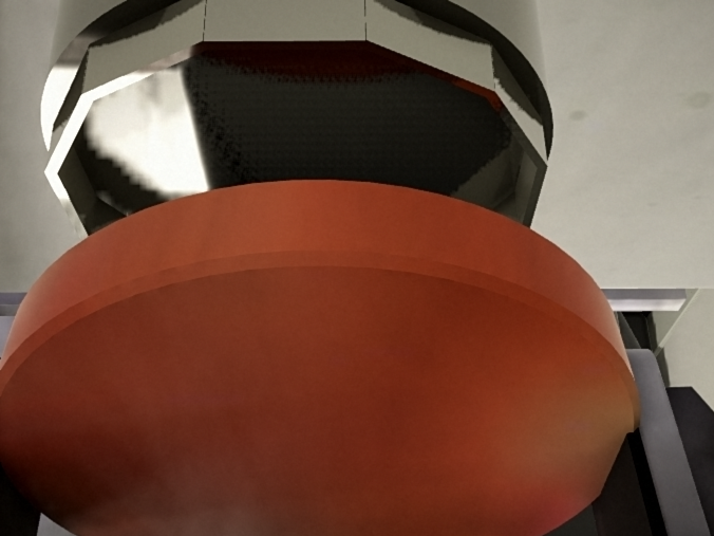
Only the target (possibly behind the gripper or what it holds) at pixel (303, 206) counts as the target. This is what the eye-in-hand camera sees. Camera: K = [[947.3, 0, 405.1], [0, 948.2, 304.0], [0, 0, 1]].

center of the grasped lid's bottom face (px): (323, 393)
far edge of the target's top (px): (304, 314)
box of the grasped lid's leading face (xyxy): [10, 181, 619, 523]
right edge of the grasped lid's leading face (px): (611, 393)
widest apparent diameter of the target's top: 497 px
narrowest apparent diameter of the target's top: 275 px
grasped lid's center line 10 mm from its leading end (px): (323, 462)
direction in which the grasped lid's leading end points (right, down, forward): [-0.05, -0.79, 0.62]
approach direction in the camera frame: [-0.04, -0.89, 0.45]
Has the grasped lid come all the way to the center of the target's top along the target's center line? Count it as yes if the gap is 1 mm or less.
no
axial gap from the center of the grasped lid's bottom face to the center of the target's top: 29.0 mm
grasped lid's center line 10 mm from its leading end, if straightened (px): (322, 469)
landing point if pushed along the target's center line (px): (323, 202)
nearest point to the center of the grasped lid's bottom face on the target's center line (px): (300, 396)
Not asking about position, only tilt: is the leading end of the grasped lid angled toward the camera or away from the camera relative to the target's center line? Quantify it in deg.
away, 11°
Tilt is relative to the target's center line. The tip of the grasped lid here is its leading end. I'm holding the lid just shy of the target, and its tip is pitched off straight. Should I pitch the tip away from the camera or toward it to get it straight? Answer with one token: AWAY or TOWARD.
TOWARD
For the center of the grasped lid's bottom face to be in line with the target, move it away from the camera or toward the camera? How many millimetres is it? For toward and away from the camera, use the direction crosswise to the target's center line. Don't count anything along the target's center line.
away, 1.2 mm
